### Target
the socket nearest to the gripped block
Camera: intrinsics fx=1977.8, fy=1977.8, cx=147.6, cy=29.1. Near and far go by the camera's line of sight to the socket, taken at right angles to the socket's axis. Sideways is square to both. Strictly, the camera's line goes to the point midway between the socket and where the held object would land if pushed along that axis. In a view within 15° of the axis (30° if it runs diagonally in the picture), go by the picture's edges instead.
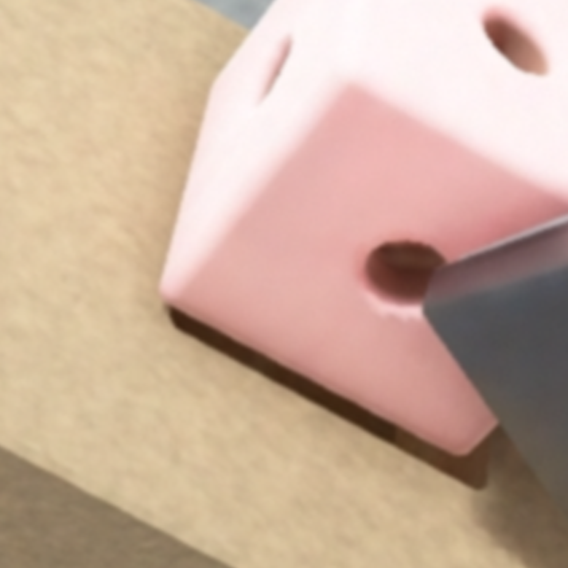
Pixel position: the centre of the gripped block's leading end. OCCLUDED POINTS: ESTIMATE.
(328, 265)

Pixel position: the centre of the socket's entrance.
(350, 285)

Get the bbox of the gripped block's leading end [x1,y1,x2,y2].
[151, 85, 478, 466]

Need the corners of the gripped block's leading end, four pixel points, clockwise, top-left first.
(209, 85), (478, 233), (461, 466), (151, 302)

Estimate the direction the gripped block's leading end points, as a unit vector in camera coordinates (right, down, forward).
[-0.46, 0.67, 0.58]

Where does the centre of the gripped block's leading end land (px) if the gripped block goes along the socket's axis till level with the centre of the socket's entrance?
(326, 267)

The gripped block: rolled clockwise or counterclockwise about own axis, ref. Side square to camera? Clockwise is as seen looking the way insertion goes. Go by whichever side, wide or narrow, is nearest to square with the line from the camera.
Counterclockwise

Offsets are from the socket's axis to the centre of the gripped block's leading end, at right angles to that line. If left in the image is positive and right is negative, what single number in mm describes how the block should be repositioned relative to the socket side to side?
-2.6 mm

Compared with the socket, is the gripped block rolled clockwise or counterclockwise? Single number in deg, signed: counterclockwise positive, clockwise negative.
+1.1
